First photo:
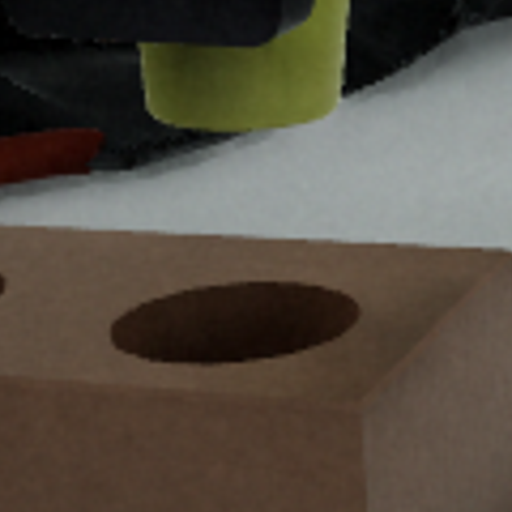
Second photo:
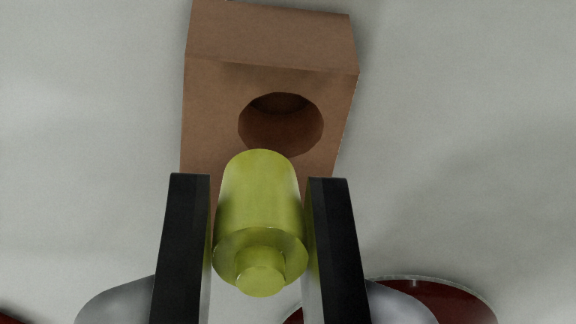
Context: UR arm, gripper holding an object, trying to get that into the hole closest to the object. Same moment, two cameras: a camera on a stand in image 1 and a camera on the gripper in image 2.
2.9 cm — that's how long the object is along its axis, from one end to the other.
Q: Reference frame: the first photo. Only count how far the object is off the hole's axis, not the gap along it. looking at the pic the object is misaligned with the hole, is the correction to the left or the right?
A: to the left
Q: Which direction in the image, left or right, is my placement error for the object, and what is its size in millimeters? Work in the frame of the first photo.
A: Right, 1.9 mm
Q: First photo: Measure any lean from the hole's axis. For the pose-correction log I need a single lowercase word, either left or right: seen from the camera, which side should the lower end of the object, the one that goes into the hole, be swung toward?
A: right
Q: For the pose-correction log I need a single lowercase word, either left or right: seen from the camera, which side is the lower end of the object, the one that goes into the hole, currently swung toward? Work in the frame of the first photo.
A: left
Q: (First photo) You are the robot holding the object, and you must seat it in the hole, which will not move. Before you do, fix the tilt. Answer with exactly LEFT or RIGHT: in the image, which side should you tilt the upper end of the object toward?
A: LEFT
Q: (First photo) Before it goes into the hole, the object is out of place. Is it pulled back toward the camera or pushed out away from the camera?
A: Pushed out
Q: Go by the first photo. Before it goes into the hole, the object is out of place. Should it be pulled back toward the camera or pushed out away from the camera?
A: Pulled back
